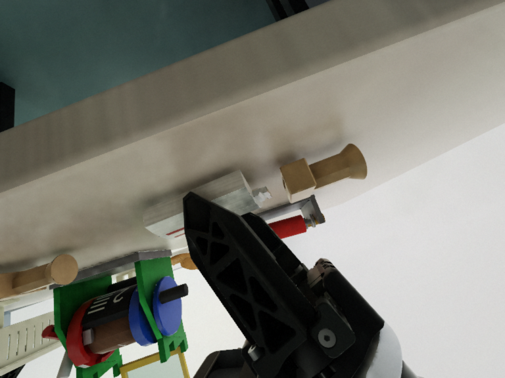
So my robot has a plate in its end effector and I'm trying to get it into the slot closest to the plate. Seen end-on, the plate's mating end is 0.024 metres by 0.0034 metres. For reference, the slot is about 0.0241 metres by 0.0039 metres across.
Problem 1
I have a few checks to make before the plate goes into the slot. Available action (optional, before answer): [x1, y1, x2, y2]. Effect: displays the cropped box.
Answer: [160, 140, 330, 310]
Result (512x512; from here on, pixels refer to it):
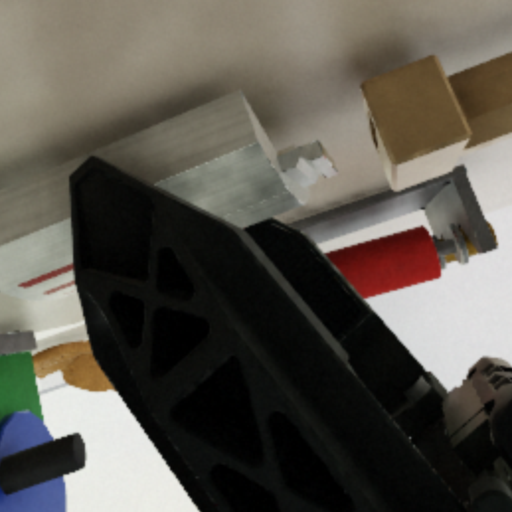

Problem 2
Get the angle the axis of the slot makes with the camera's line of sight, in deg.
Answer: 87.2

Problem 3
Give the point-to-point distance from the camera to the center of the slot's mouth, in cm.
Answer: 12.0 cm

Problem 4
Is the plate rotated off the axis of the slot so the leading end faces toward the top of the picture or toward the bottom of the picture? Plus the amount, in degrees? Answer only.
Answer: 1.5° up

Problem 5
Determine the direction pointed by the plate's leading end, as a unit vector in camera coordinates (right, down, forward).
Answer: [0.92, -0.37, -0.13]

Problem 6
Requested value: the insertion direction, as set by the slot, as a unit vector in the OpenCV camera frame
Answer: [0.93, -0.34, -0.11]

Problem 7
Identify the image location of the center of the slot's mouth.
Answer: [373, 132]

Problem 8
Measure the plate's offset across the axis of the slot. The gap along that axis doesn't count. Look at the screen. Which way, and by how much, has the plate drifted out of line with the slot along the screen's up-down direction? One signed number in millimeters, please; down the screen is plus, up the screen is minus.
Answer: +1.7 mm

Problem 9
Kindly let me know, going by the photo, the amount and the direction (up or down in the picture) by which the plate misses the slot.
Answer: Down, 1.7 mm

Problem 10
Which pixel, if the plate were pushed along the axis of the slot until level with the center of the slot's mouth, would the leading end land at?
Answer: [376, 140]

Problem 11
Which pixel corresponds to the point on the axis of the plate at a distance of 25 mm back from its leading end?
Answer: [219, 201]

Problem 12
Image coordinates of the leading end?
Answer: [329, 158]

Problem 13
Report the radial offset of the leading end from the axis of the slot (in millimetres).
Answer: 1.9
